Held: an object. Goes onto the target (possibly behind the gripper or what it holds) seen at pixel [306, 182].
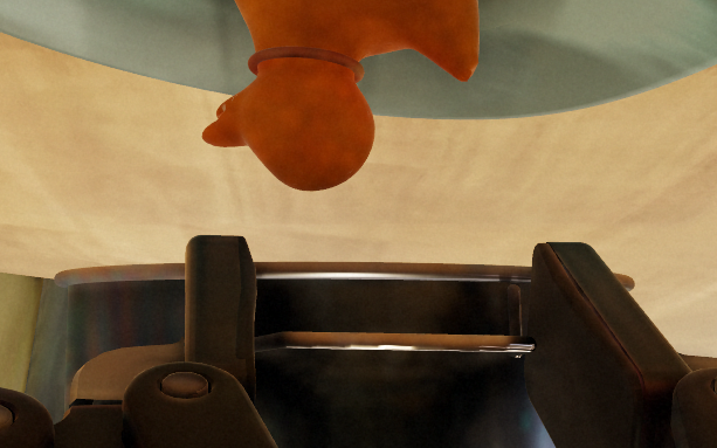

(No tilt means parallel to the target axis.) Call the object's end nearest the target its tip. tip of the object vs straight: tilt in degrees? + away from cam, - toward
-6°

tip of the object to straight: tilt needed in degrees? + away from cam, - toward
+6°

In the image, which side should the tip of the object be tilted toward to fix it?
Right

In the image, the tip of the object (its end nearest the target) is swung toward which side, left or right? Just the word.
left

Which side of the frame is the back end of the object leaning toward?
Right

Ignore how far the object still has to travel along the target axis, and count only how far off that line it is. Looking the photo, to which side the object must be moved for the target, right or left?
Left

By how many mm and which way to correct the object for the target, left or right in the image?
7 mm left

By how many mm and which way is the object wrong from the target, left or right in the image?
7 mm right

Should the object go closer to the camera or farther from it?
Farther

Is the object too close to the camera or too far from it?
Too close
